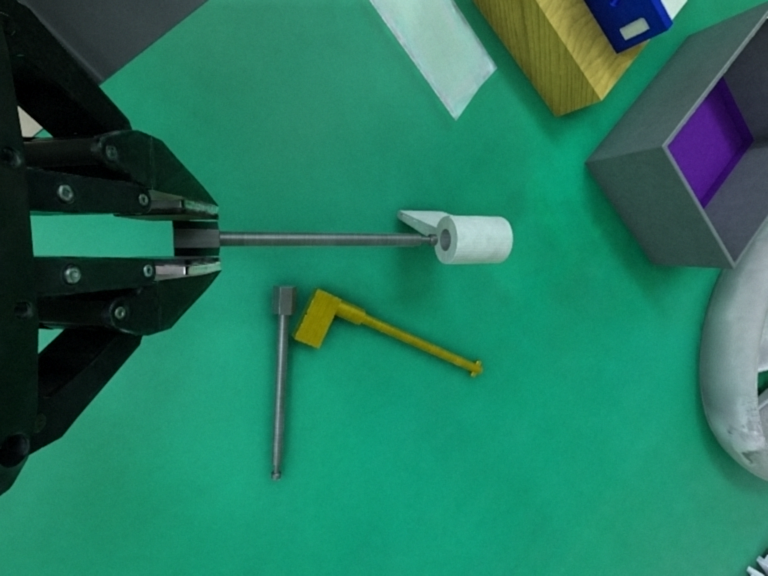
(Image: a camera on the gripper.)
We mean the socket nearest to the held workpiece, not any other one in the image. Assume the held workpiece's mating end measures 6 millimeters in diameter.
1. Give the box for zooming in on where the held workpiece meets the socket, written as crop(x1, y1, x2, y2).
crop(380, 180, 480, 280)
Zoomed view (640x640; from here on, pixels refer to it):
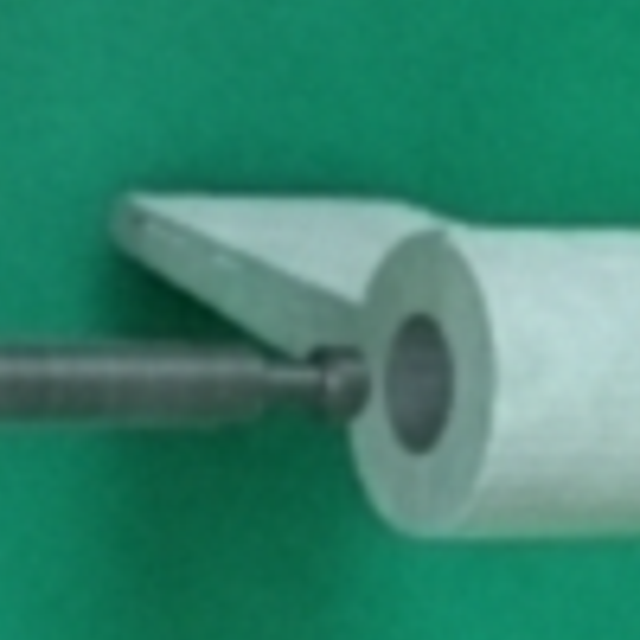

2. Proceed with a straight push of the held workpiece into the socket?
Not yet. Tilt the held workpiece's rear end 5° away from the camera, pivoting on its leading end. Then guide it straight in.
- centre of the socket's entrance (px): [418, 384]
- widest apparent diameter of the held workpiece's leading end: 78 px
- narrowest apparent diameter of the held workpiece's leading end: 43 px
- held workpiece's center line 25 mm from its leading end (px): [72, 382]
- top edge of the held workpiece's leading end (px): [357, 345]
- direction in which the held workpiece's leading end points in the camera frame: [0.89, -0.05, 0.45]
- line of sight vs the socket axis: 61°
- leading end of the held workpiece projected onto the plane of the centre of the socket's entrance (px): [428, 384]
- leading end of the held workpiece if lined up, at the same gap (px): [346, 384]
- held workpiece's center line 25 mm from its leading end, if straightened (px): [59, 384]
